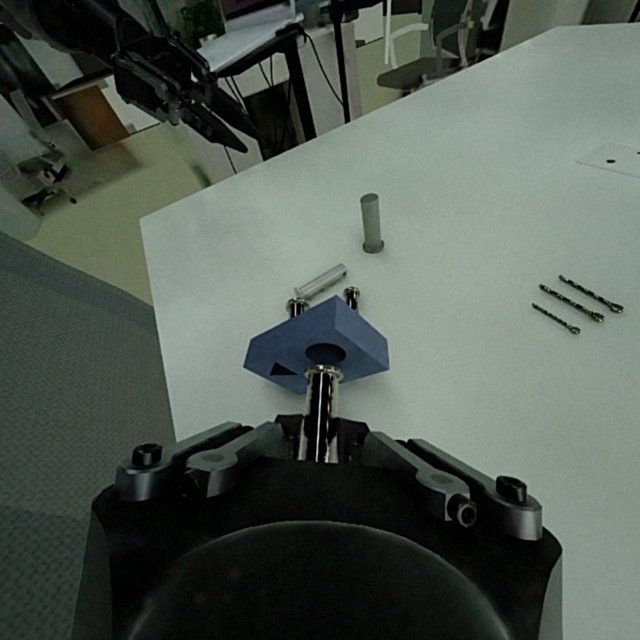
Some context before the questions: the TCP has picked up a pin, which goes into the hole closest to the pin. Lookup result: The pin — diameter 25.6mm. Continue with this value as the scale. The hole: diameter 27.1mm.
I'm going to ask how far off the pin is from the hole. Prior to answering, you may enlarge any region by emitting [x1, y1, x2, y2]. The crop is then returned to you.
[260, 320, 460, 520]
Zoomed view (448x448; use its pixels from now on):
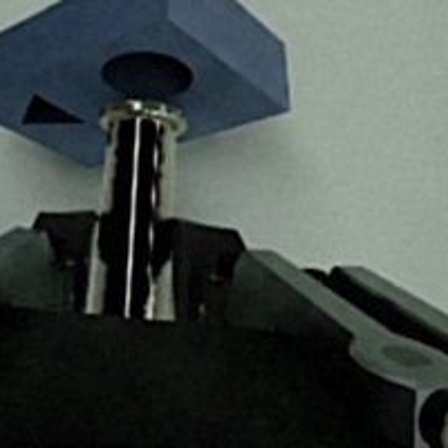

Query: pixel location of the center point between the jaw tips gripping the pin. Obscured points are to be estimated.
[134, 230]

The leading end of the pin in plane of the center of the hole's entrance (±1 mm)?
No

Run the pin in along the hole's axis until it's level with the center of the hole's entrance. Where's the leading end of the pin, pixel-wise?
[145, 87]

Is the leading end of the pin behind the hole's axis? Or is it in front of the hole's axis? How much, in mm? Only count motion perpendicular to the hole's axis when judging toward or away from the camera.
Behind, 6 mm

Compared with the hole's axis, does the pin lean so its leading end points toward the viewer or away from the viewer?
Toward

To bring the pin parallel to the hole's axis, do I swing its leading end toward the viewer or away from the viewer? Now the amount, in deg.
Away, 8°

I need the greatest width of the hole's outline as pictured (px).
91 px

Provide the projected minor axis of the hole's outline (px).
47 px

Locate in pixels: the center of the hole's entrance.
[146, 76]

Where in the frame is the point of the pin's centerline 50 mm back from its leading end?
[129, 301]

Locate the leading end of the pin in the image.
[143, 114]

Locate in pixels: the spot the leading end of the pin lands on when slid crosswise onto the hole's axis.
[144, 104]
